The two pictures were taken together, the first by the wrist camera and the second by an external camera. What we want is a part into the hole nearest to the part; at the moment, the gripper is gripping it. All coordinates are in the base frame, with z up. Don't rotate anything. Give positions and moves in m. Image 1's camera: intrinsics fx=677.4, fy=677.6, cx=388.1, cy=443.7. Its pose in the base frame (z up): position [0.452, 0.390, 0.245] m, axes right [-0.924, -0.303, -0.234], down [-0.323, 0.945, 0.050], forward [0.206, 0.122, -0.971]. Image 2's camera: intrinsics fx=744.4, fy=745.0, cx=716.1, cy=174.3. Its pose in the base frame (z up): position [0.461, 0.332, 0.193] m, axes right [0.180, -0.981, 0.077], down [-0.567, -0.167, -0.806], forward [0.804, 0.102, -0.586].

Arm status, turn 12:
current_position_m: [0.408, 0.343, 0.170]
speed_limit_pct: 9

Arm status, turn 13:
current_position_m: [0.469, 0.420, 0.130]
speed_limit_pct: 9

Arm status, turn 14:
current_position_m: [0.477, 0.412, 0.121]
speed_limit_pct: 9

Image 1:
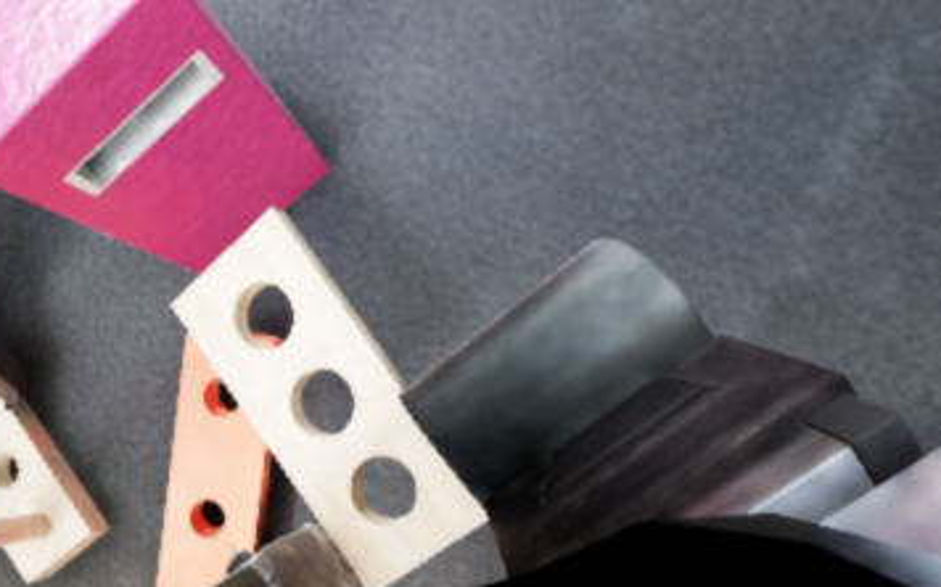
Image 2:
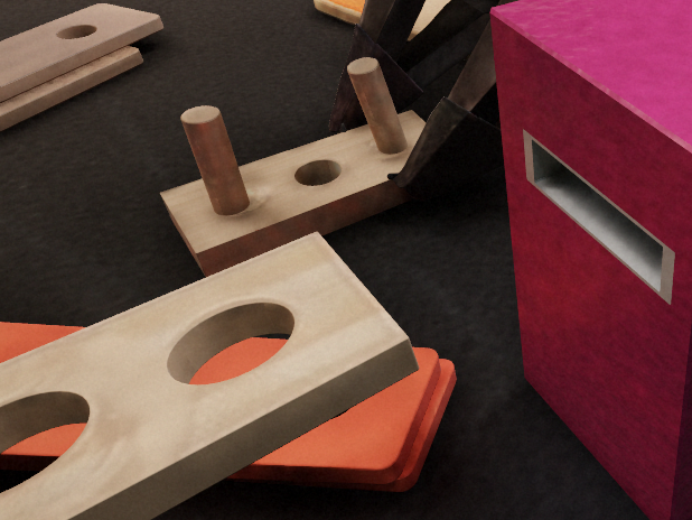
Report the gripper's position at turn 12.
[0.408, 0.343, 0.170]

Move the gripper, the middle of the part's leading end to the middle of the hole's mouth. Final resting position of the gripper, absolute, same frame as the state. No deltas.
[0.504, 0.392, 0.118]
